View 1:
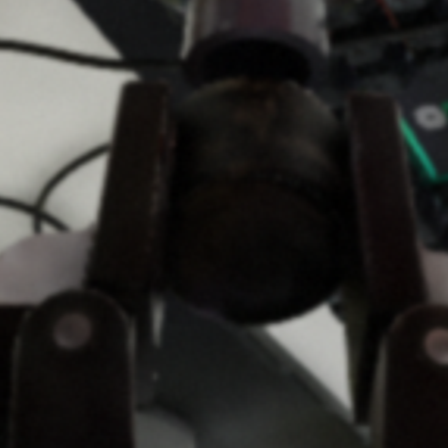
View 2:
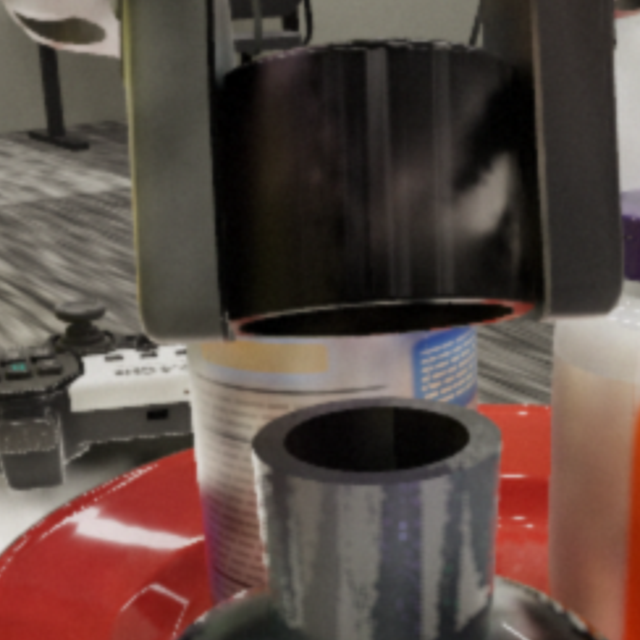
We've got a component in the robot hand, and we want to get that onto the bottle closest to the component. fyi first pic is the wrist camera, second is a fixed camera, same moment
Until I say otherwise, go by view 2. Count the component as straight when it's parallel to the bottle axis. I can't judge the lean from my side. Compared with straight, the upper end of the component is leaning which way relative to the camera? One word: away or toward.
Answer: away
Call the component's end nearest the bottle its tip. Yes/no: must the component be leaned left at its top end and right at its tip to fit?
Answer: no
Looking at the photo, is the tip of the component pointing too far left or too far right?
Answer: It's pointing too far right.
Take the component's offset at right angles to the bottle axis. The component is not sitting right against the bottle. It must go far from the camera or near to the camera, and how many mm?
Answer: Far from the camera, by 3.5 mm.
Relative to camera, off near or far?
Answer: Near
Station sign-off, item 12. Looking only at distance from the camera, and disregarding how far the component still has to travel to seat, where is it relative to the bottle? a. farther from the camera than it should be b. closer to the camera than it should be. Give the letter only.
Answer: b
